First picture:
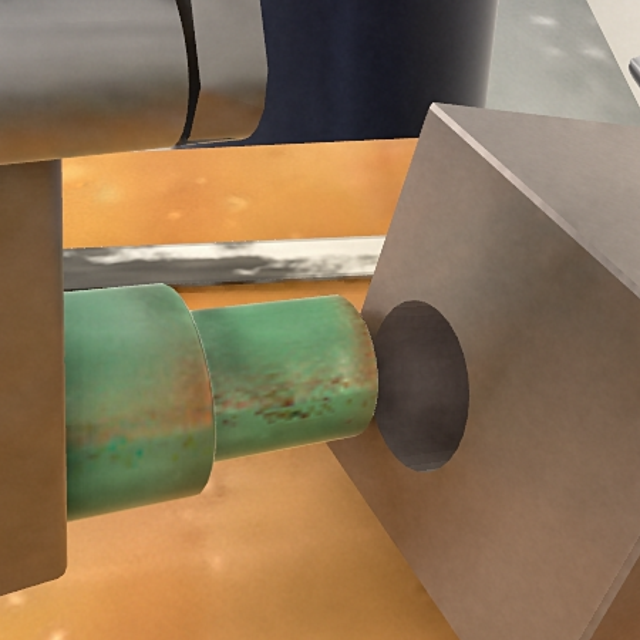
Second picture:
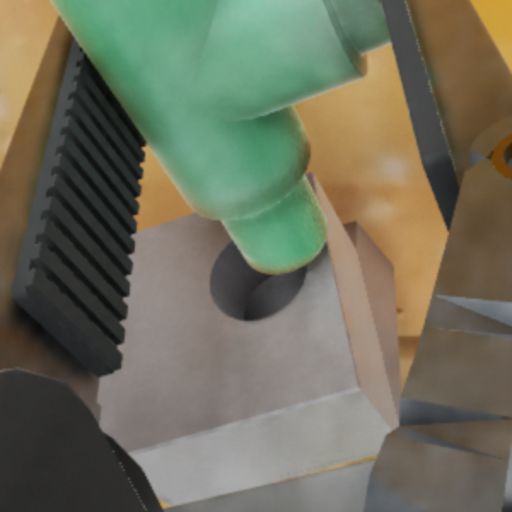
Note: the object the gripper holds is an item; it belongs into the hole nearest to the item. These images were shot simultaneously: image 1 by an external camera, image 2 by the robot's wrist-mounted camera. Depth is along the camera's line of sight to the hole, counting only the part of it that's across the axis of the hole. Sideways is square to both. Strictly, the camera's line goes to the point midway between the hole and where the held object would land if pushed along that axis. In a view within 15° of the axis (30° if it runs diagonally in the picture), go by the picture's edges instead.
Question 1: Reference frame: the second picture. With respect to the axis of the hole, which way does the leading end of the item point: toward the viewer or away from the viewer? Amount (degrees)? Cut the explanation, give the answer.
toward, 6°

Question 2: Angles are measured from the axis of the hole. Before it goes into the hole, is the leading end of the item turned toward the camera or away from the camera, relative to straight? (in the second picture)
toward

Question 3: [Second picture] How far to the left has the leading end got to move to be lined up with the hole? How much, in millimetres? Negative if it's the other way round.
9.7

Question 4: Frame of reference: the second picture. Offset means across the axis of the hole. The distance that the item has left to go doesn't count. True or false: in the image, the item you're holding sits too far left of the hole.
False
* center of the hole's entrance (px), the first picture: (416, 386)
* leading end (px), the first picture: (345, 365)
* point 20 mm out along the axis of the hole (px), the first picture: (285, 397)
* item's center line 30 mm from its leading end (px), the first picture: (131, 398)
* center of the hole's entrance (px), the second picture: (257, 273)
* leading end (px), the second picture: (285, 237)
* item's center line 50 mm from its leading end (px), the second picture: (189, 71)
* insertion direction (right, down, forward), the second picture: [0.34, 0.51, 0.79]
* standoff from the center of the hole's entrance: 5.4 mm
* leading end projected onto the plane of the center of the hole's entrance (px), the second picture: (293, 249)
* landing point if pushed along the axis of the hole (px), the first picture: (378, 363)
